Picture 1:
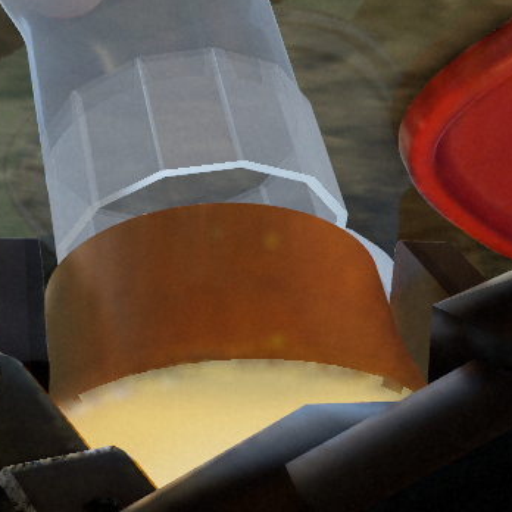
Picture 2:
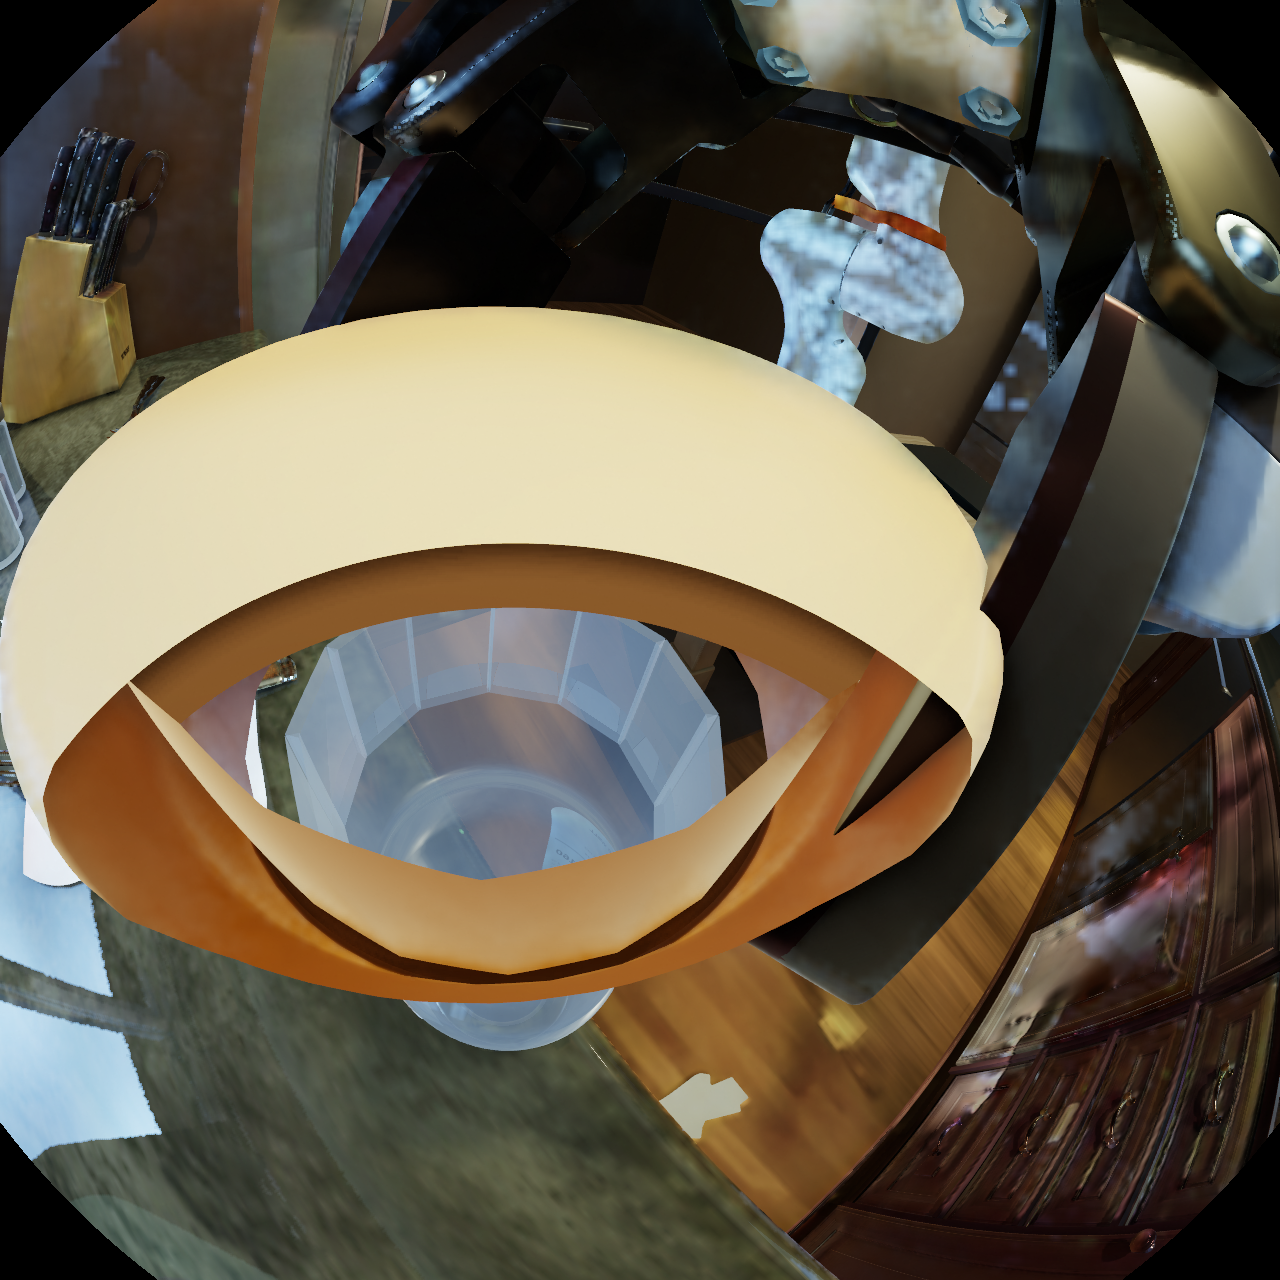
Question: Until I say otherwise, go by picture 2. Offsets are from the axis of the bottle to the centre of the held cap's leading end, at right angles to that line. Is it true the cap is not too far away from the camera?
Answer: Yes
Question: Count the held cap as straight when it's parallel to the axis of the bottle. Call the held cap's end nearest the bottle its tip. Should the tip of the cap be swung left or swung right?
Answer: It should be swung left.
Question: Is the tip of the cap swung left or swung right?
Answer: It's swung right.
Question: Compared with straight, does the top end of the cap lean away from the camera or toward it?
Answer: away
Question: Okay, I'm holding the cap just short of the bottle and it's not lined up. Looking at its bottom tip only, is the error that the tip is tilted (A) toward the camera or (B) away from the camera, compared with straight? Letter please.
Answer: A
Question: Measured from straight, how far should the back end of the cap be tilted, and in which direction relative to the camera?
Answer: 2°, toward the camera
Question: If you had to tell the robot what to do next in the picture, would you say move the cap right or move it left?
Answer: I'd say move it right.
